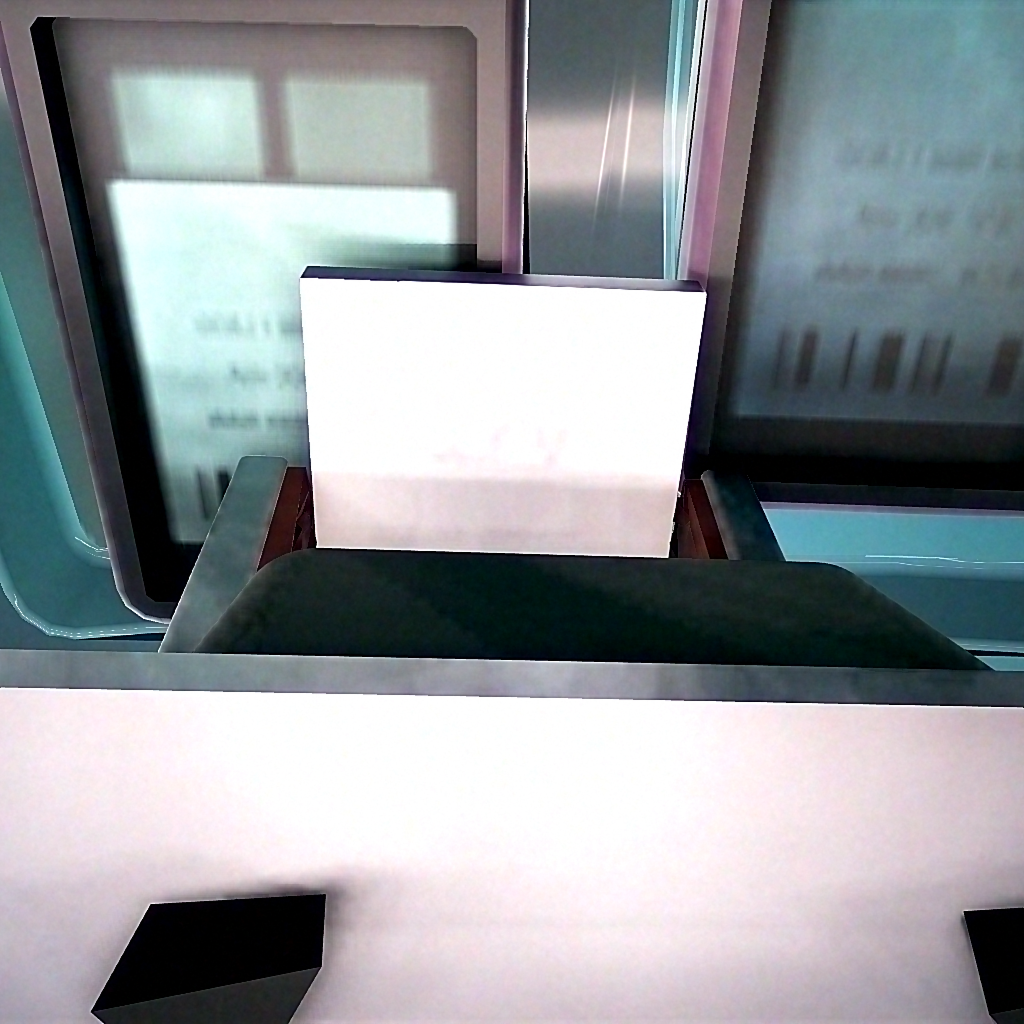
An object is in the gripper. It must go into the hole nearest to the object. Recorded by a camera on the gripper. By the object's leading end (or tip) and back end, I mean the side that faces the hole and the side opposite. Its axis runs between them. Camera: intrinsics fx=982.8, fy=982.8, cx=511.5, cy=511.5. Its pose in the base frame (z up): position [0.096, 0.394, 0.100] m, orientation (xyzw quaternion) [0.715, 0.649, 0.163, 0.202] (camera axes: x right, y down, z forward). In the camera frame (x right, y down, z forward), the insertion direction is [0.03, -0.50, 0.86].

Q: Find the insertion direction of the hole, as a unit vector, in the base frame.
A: [0.00, 0.00, -1.00]
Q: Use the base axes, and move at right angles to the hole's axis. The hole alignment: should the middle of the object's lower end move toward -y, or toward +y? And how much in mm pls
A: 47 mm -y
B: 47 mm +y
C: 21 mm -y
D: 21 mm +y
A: C
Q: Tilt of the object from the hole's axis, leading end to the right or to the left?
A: Left
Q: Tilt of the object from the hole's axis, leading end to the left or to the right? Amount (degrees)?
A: Left, 2.7°
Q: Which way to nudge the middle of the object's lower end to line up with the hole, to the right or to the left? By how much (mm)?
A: Left, 29 mm
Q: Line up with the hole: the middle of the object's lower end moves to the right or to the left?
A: Left
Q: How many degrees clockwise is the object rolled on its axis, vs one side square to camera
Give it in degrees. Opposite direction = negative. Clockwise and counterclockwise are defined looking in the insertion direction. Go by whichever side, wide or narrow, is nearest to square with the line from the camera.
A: 2.7
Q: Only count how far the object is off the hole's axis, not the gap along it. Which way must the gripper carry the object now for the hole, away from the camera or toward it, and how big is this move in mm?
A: Toward the camera, 15 mm.
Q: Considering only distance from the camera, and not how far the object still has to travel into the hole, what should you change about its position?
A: Move it closer to the camera
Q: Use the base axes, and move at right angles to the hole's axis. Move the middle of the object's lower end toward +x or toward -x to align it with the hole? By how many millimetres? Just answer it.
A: -x, 25 mm
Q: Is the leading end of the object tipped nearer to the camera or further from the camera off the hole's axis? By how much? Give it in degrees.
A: Further, 1.7°
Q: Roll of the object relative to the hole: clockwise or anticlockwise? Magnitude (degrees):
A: Clockwise, 1.3°
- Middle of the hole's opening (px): [286, 359]
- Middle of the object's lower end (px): [492, 543]
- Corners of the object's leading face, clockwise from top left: [306, 264], [699, 279], [632, 752], [333, 747]
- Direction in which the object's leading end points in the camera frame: [-0.02, -0.49, 0.87]
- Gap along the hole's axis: 2 mm
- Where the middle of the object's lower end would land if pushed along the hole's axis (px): [493, 534]
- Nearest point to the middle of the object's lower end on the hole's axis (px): [282, 366]
